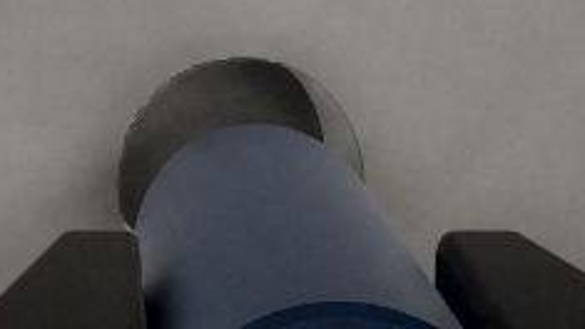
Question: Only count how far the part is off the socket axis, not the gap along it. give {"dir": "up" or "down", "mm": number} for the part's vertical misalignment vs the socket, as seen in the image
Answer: {"dir": "down", "mm": 3}
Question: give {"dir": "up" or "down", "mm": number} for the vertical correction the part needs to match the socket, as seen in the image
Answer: {"dir": "up", "mm": 3}
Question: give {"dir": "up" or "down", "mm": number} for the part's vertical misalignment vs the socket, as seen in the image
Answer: {"dir": "down", "mm": 3}
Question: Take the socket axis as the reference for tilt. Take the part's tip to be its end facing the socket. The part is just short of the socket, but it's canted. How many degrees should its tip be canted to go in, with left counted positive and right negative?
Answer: +5°
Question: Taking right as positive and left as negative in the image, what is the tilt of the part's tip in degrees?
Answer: 5°
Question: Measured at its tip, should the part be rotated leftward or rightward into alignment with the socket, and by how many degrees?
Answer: Leftward, 5°
